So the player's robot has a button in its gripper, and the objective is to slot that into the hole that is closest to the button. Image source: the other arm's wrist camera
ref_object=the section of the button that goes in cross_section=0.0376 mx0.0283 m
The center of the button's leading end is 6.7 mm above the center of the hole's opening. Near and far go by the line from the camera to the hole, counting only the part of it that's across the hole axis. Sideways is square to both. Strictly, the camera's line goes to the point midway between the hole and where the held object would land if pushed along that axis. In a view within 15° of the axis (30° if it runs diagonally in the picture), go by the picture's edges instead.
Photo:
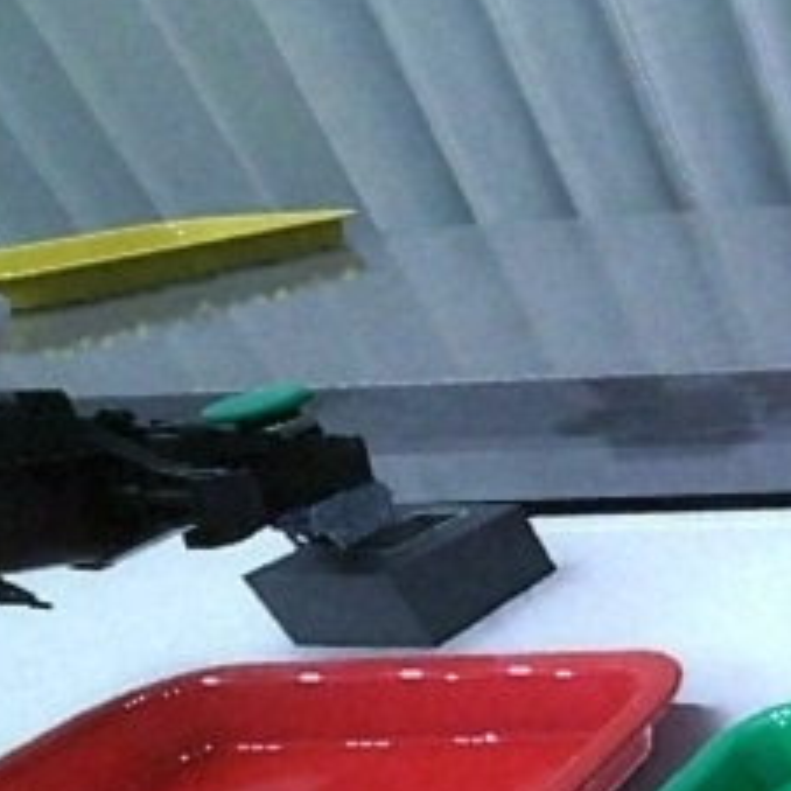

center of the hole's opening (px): (404, 531)
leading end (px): (350, 532)
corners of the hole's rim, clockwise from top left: (340, 550), (416, 512), (464, 512), (390, 551)
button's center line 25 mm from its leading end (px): (319, 489)
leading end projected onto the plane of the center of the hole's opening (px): (357, 543)
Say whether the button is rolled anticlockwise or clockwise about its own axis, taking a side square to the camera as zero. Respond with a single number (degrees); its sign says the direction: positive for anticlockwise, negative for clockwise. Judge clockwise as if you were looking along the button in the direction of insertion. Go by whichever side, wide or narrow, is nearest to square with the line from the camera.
32.7
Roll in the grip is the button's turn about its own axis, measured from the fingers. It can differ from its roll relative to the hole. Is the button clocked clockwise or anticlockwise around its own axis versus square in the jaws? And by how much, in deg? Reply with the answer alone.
anticlockwise, 6.2 deg
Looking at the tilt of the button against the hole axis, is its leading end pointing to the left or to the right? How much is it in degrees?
right, 0.8 deg
